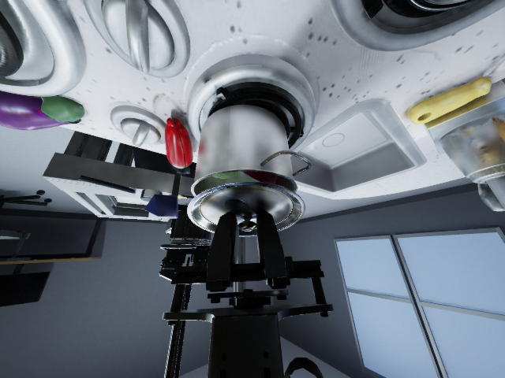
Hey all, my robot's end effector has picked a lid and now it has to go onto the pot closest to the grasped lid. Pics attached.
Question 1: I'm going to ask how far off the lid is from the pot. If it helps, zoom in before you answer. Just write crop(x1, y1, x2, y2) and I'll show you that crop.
crop(130, 70, 330, 270)
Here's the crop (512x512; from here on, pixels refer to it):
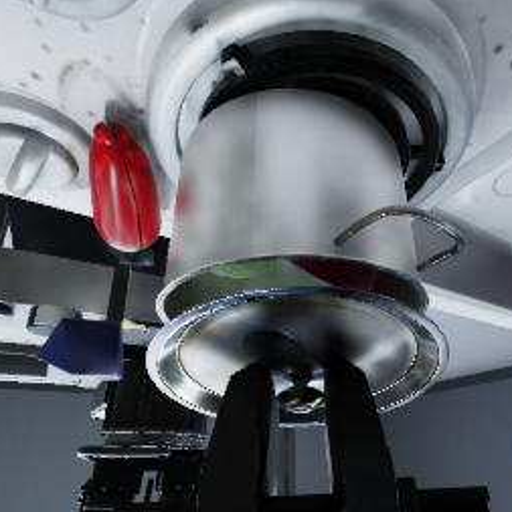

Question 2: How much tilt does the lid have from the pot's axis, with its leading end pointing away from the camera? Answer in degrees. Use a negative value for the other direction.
14

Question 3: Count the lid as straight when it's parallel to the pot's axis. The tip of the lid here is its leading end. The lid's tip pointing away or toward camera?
away
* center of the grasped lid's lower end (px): (300, 362)
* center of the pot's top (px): (294, 319)
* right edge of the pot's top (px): (424, 316)
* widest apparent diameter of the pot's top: 273 px
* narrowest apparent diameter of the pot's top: 96 px
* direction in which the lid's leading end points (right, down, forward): [-0.04, -0.81, 0.59]
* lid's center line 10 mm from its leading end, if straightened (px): (300, 391)
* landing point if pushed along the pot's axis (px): (299, 319)
